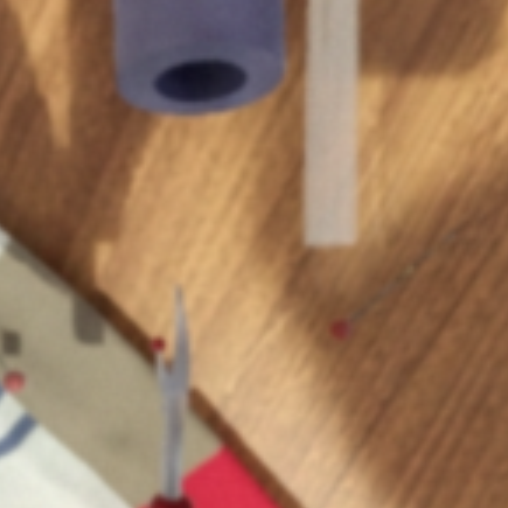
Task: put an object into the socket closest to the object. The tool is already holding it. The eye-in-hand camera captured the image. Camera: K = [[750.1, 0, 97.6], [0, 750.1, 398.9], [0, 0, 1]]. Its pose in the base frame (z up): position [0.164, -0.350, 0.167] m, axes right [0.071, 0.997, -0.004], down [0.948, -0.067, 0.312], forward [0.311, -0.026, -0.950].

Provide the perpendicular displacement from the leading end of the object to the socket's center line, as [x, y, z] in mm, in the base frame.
[0.6, 3.2, -1.3]
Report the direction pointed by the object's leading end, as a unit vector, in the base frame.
[-0.99, 0.08, -0.08]
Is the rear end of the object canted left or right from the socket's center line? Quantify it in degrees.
left, 3 deg
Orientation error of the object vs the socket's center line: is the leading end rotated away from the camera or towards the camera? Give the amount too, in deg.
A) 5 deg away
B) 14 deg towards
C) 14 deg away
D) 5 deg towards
B
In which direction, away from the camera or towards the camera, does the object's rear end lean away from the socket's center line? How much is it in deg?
away, 14 deg
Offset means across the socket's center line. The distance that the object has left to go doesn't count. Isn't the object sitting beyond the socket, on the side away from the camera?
No
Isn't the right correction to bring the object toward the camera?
No
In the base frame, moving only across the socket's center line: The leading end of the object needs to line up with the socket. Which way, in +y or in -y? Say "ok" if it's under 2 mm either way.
+y
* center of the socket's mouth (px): (199, 82)
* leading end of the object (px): (179, 283)
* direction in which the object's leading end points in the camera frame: [0.01, -0.97, -0.23]
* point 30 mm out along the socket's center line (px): (204, 321)
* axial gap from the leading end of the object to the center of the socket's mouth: 25.5 mm
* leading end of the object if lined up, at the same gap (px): (203, 285)
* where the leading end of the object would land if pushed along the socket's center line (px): (174, 78)
